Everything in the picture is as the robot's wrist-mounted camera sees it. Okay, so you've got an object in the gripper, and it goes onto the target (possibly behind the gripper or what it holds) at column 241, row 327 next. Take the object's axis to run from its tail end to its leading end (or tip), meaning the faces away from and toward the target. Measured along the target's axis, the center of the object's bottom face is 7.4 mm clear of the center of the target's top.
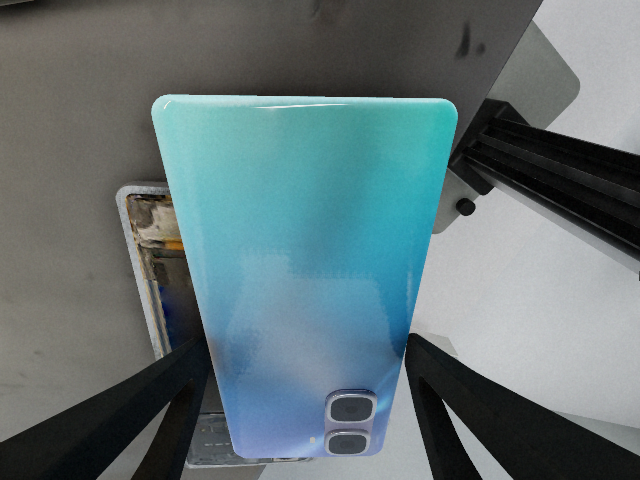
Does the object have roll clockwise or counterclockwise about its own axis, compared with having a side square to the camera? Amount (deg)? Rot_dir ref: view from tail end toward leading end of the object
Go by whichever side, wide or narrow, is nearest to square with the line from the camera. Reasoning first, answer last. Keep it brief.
Across its leading end, its midline runs from (207, 341) to (407, 339)
Square to the camera, that would run from (206, 340) to (406, 340)
So it's rolled about 1° counterclockwise
So: 1° counterclockwise
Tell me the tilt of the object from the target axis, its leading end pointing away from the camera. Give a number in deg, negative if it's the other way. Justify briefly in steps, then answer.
If it were straight, the object would be seen about 48° from end-on
It's seen about 49° from end-on
Its tail end leans 49 - 48 = 1° away from the camera, so its leading end points towards the camera
So: -1
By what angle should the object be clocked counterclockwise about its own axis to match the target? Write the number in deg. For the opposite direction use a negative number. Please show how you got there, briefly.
Across its leading end, its midline runs from (207, 341) to (407, 339)
Matched to the target, that would run from (206, 335) to (405, 345)
So it's rolled about 5° counterclockwise
So: -5
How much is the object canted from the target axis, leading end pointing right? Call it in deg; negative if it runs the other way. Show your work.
Leading end at (308, 340)
10 mm back along its center line: (307, 364)
If it were straight, that would be at (309, 363)
The difference has a component of 1.6 px left
At about 2.98 px/mm, that's 1.6 / 2.98 = 0.5 mm
Its tail end leans asin(0.5 / 10) = 3° that way, so its leading end points right
So: 3
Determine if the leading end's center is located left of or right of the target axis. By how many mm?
24.7 mm right
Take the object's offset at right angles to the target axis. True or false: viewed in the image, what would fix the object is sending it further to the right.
False
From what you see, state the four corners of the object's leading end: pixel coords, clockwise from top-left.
(146, 94), (462, 98), (381, 452), (235, 454)
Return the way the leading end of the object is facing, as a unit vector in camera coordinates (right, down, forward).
[-0.02, -0.51, 0.86]
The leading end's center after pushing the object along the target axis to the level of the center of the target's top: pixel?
(307, 325)
